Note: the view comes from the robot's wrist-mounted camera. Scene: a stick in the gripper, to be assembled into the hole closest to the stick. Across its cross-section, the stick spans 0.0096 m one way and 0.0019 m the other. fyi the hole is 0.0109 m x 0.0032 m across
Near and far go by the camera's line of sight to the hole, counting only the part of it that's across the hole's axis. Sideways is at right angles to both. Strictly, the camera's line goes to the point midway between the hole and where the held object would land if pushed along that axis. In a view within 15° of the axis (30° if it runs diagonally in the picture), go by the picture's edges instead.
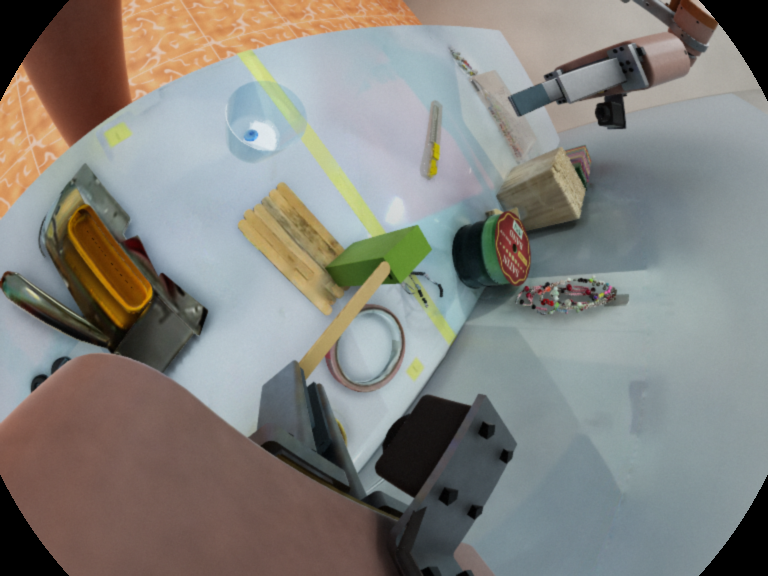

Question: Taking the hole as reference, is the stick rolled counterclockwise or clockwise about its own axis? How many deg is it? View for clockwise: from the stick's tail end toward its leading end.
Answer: Hard to tell from this view: somewhere between 31 deg clockwise and 0 deg. A closer look or another angle would help.
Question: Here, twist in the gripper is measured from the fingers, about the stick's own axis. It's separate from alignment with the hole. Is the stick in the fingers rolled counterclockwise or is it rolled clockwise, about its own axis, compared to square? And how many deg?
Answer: Can't tell exactly from this view: somewhere between 38 deg clockwise and 6 deg clockwise. I'd look again from closer, or from another side.
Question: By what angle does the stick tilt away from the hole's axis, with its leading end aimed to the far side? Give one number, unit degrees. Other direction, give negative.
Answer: 5
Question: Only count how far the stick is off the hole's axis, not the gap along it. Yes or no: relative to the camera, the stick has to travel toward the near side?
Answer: No
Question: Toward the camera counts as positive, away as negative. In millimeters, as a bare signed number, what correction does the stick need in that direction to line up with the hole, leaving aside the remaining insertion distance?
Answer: -8.8
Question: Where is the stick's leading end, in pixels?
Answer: (388, 264)
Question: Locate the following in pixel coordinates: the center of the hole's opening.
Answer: (388, 273)
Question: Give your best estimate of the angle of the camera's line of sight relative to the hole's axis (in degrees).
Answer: 60 deg
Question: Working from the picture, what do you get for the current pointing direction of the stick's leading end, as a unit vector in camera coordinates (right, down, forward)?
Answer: [0.51, -0.67, 0.54]
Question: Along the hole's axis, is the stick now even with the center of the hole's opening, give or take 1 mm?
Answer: Yes
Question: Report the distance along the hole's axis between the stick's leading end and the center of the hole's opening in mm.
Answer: 0.7 mm
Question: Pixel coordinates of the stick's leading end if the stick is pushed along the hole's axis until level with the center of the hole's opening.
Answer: (388, 264)
